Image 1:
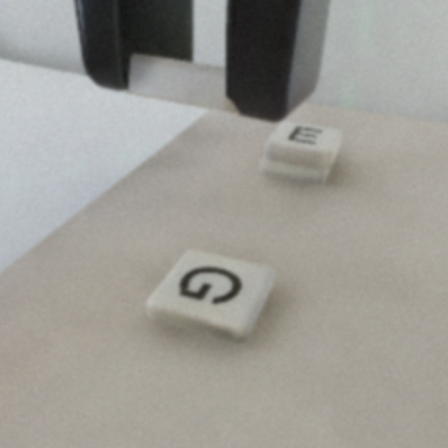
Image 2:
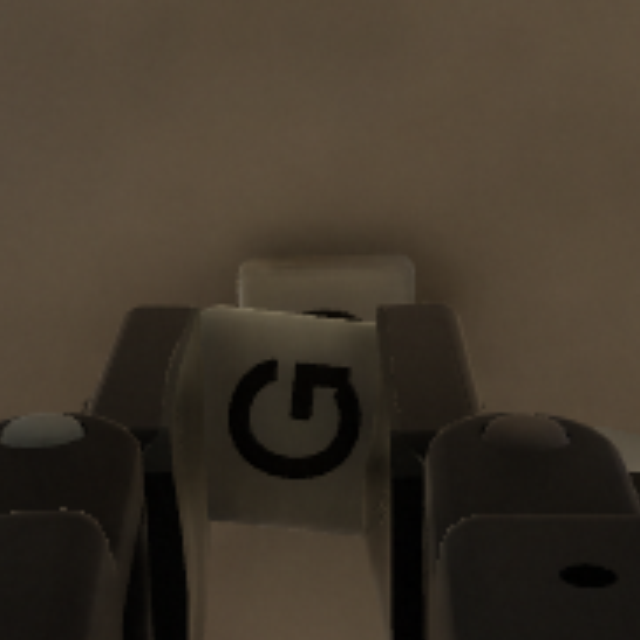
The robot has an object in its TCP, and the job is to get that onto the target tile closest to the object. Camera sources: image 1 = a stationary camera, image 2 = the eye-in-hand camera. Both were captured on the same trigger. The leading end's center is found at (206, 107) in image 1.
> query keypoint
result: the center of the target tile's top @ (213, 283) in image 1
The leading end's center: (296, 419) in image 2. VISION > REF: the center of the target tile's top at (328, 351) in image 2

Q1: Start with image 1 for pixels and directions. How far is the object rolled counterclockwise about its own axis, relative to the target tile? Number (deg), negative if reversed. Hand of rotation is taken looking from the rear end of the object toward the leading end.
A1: -8
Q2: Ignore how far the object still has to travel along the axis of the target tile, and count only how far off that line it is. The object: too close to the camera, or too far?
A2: Too far
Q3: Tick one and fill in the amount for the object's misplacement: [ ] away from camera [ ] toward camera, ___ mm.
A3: Away from camera, 5.4 mm
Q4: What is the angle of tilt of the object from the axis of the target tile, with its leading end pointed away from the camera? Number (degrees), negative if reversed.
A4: -17
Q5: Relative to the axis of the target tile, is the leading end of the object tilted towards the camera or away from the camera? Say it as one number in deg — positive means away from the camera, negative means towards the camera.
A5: -17
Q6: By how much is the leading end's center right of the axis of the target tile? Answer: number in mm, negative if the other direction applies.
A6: -0.3
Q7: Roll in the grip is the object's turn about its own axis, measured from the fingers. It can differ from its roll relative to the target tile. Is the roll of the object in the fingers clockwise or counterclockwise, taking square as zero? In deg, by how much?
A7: clockwise, 8 degrees
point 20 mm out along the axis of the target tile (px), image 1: (210, 184)
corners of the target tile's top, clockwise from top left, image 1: (188, 245), (277, 266), (244, 329), (141, 302)
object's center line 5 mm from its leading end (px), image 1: (210, 70)
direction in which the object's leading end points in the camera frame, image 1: [-0.17, 0.90, 0.41]
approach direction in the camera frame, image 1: [-0.04, 0.74, 0.67]
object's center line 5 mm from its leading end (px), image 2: (295, 424)
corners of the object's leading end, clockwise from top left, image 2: (202, 303), (413, 327), (387, 534), (180, 510)
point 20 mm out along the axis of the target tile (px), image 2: (325, 424)
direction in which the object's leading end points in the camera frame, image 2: [0.00, -0.14, 0.99]
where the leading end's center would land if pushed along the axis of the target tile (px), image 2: (304, 310)
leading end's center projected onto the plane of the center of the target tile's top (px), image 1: (211, 266)
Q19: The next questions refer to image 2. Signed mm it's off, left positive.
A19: 2.8 mm
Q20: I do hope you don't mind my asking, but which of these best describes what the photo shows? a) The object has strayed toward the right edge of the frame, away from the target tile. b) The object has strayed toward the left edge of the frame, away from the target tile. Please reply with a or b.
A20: b
